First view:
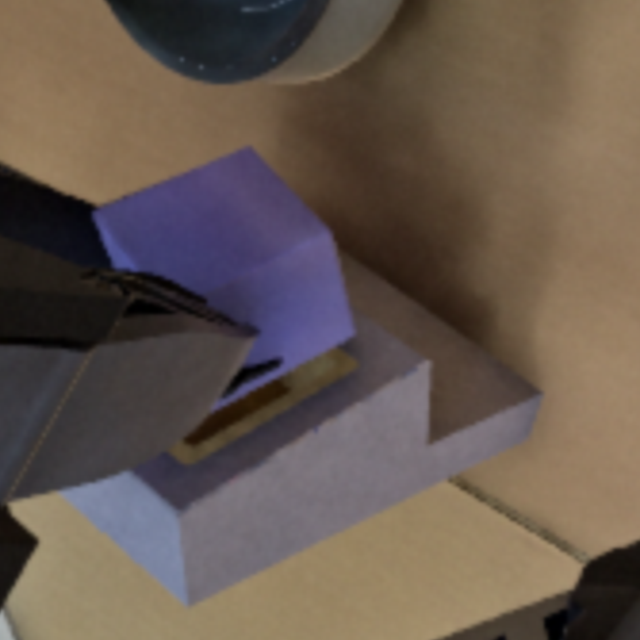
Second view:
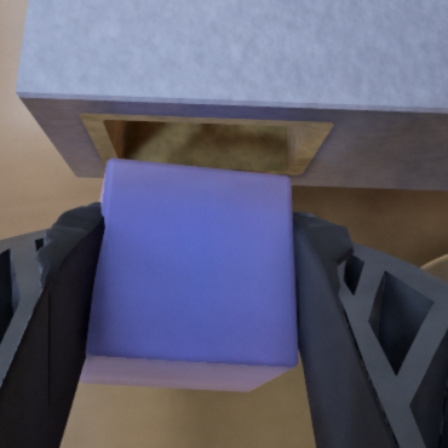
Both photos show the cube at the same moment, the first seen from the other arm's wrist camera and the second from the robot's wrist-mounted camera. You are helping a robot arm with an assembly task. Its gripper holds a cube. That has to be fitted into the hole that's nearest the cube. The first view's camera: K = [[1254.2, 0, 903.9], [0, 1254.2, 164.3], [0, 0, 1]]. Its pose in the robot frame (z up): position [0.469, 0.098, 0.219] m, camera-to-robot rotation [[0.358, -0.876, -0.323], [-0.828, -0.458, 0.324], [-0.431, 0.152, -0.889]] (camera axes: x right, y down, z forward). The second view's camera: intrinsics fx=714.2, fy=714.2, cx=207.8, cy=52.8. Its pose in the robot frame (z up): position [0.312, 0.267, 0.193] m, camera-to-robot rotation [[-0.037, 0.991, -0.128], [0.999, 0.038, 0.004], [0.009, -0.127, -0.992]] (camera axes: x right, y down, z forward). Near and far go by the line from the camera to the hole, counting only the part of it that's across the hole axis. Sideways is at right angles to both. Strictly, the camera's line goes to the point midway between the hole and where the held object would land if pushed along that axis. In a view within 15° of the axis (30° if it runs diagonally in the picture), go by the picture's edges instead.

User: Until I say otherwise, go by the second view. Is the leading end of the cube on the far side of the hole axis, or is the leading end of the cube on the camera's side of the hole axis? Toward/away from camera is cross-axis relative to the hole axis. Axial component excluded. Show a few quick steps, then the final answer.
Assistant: The second view: leading end at [186, 196], hole at [205, 148]
The first view: leading end at [247, 326], hole at [213, 361]
Let g be the gap along the axis, d the offset away from the second view's camera, and s the offset to the right in the second view
s ≈ -2.8 mm
In the second view it looks 8.5 mm out along the axis: 0.97 g + 0.25 d = 8.5
In the first view it looks 6.2 mm across the axis (right is positive): 0.85 d - 0.52 s = 6.2
Solving: g = 7.3 mm, d = 5.6 mm
=> far side

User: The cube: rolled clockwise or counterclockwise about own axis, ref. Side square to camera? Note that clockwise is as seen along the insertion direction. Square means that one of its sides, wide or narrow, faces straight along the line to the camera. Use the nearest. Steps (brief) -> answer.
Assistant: Across its leading end, its midline runs from [101, 188] to [269, 204]
Square to the camera, that would run from [101, 193] to [271, 200]
So it's rolled about 9° clockwise
=> clockwise

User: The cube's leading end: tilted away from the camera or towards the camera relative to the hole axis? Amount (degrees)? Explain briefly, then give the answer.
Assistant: If it were straight, the cube would be seen about 79° from end-on
It's seen about 69° from end-on
Its tail end leans 79 - 69 = 10° towards the camera, so its leading end points away from the camera
=> 10 degrees away

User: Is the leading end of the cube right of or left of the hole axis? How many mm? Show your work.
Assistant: Leading end at [186, 196], hole at [205, 148]
Gap along the axis ≈ 7.3 mm
Pushed straight in, it lands at [188, 155]
Its miss has a component of 16.3 px left
Scale that way ≈ 5.74 px/mm
Offset = 16.3 / 5.74 = 2.8 mm
=> 2.8 mm left

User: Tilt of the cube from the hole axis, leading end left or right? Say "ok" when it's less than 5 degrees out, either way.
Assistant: ok

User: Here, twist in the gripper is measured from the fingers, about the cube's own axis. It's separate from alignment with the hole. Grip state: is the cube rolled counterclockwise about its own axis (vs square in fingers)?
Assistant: no

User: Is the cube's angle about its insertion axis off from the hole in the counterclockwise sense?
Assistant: No.
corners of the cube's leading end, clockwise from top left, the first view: [134, 317], [280, 248], [359, 335], [210, 415]
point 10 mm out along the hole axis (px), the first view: [210, 322]
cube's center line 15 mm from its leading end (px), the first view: [230, 273]
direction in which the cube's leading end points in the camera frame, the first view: [-0.14, 0.73, 0.67]
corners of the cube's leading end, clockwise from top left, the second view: [107, 155], [292, 174], [249, 230], [95, 216]
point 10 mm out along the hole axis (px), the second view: [203, 207]
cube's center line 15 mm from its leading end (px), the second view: [183, 284]
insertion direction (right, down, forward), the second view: [0.03, -0.93, 0.37]
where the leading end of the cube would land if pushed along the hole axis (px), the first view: [249, 355]
